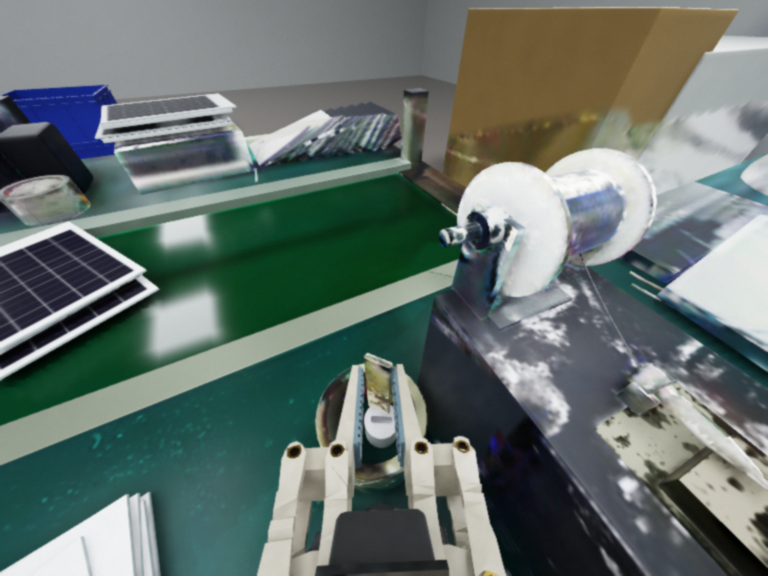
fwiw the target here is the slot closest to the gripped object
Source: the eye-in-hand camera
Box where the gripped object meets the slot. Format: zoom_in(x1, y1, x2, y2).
zoom_in(340, 360, 440, 460)
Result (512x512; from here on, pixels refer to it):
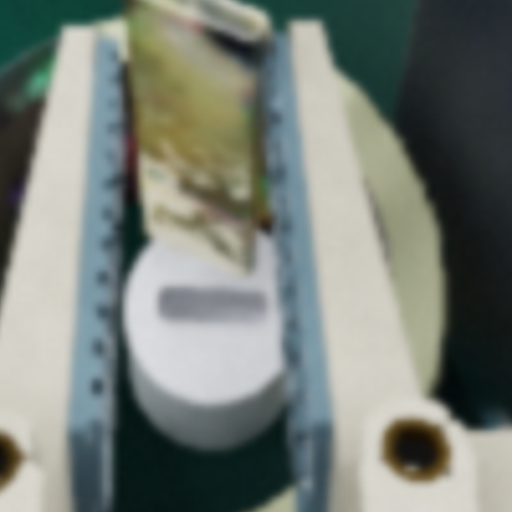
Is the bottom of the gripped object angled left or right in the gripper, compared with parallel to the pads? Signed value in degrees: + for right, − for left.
0.4
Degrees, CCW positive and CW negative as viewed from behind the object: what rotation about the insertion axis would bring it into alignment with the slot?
21.6°
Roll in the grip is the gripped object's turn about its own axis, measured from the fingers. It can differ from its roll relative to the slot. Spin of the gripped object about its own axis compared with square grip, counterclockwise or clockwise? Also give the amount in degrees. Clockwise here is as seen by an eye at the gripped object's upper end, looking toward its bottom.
Clockwise, 26.0°
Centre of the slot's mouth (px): (213, 305)
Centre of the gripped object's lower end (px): (200, 246)
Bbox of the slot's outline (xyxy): [156, 286, 268, 324]
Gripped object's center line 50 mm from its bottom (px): (197, 112)
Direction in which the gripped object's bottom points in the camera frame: [0.00, 0.70, 0.72]
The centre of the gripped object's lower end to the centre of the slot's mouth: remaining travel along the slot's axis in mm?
Hard to tell from this far: roughly 22 to 51 mm. A closer look would settle it.
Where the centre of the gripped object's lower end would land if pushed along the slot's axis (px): (201, 308)
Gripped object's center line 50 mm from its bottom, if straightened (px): (198, 108)
